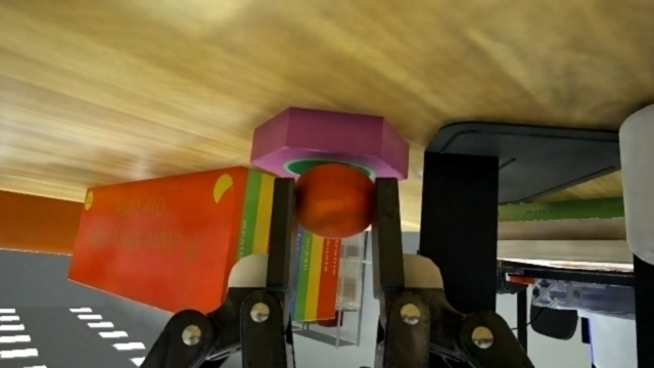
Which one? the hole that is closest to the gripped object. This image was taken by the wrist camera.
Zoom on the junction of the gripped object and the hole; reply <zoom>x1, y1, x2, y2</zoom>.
<zoom>230, 30, 440, 240</zoom>
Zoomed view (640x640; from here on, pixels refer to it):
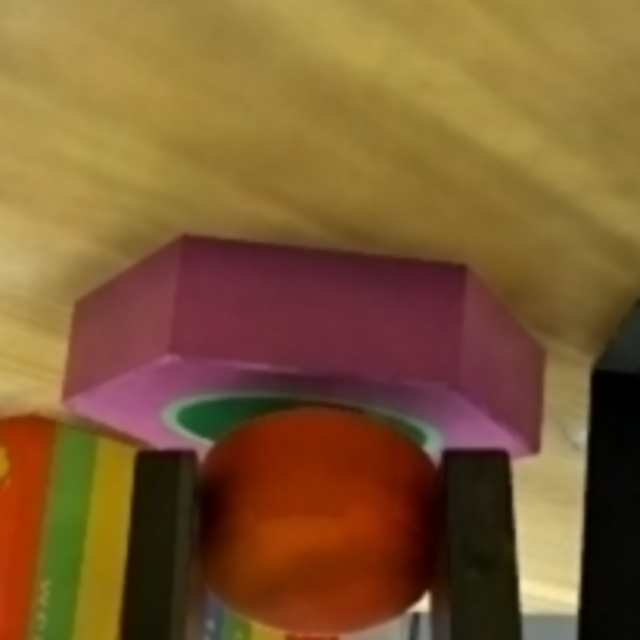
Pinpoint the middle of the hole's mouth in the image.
[301, 431]
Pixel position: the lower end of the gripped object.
[319, 485]
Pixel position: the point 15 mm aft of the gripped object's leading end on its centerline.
[314, 588]
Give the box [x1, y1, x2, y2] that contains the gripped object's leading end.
[198, 404, 440, 555]
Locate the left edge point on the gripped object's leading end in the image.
[198, 477]
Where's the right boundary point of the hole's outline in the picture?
[426, 443]
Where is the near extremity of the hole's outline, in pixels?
[303, 399]
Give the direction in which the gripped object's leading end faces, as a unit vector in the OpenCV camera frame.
[0.05, -0.78, 0.63]
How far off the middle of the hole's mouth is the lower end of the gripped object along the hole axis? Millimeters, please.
11.1 mm
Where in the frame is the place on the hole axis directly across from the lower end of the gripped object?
[293, 509]
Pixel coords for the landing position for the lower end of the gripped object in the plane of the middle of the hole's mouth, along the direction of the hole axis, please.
[327, 397]
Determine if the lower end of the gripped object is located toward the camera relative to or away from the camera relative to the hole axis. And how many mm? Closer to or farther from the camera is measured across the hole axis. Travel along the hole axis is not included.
toward, 19.5 mm
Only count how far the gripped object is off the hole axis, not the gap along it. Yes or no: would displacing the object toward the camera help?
No
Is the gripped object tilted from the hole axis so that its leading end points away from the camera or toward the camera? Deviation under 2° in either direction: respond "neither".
away
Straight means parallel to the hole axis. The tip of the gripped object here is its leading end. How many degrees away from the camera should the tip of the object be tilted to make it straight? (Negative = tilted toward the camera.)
-28°
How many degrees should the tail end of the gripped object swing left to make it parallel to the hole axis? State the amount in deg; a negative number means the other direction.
+2
